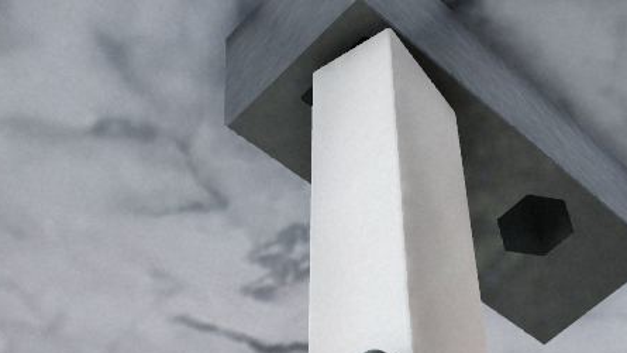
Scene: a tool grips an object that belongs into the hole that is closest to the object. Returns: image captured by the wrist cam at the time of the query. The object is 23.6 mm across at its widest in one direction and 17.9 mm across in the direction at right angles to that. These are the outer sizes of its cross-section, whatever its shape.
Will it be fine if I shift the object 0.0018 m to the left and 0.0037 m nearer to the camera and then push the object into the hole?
No. That move goes the wrong way. Swing the object's rear end 3.1° to the right, pivoting on its leading end. Roll it 12.0° anticlockwise, as seen from its rear end. Shift the object 0.0018 m to the left and 0.0037 m further from the camera. Then slide it straight in.

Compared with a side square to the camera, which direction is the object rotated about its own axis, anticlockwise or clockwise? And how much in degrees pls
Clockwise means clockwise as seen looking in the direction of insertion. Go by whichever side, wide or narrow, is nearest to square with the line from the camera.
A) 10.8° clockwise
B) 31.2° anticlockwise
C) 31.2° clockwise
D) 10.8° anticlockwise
B
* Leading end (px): (385, 92)
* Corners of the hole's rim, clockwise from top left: (298, 98), (364, 34), (454, 107), (389, 165)
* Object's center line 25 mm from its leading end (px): (390, 170)
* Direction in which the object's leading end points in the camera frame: [-0.12, -0.68, 0.72]
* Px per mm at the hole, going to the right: 5.1
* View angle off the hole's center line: 33.1°
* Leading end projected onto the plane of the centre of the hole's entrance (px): (384, 85)
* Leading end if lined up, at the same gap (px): (378, 110)
